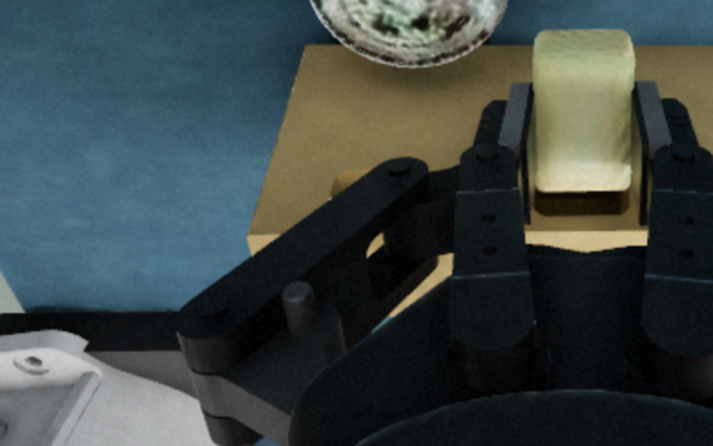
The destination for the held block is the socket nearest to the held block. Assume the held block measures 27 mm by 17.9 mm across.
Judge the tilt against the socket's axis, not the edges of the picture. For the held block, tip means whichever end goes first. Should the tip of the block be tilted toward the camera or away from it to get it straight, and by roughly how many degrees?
Away from the camera, 14°
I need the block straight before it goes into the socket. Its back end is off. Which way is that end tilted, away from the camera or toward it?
Away from the camera.
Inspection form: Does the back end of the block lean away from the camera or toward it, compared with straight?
The back end leans 14° away from the camera.
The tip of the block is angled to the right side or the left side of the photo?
It is angled to the right side.
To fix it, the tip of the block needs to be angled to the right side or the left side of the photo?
It needs to be angled to the left side.
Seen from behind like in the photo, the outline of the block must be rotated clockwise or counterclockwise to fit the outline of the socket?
counterclockwise
